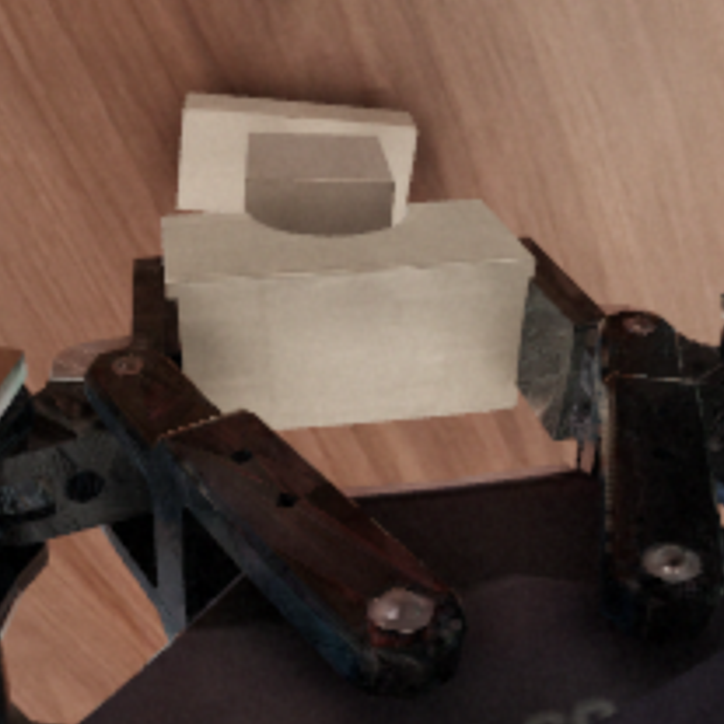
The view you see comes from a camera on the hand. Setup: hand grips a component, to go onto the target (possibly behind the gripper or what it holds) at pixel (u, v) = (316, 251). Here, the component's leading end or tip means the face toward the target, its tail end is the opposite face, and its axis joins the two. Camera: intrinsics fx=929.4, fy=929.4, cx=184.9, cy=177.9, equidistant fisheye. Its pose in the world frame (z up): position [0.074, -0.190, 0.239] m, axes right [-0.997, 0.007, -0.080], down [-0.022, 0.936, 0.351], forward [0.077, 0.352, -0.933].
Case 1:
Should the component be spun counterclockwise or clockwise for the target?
Clockwise
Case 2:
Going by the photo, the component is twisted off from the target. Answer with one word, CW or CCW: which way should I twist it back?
CW
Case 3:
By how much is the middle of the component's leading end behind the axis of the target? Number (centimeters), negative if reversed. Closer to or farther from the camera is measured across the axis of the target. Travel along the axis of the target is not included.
+0.30
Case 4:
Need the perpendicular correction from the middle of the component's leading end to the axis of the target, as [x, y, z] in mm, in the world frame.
[1.4, -2.9, 0.0]
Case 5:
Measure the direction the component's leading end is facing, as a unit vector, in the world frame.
[0.12, 0.04, -0.99]
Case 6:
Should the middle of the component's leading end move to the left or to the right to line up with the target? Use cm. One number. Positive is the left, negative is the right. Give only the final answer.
+0.09
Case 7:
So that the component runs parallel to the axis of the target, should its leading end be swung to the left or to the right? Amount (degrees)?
7.3° right
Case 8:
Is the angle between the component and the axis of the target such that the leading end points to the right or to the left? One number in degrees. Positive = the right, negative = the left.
-7.3
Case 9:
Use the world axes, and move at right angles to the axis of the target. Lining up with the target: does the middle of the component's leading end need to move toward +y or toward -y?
-y
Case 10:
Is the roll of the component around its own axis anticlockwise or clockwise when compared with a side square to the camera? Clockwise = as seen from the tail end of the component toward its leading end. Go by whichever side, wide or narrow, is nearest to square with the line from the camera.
clockwise
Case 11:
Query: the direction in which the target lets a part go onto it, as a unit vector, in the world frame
[0.00, 0.00, -1.00]
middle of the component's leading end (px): [324, 278]
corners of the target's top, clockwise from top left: [242, 177], [397, 180], [385, 320], [240, 317]
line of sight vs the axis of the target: 25.3°
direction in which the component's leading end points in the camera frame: [-0.04, -0.31, 0.95]
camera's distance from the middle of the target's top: 18.2 cm
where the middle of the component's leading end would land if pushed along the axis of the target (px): [323, 264]
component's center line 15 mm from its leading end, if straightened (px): [329, 316]
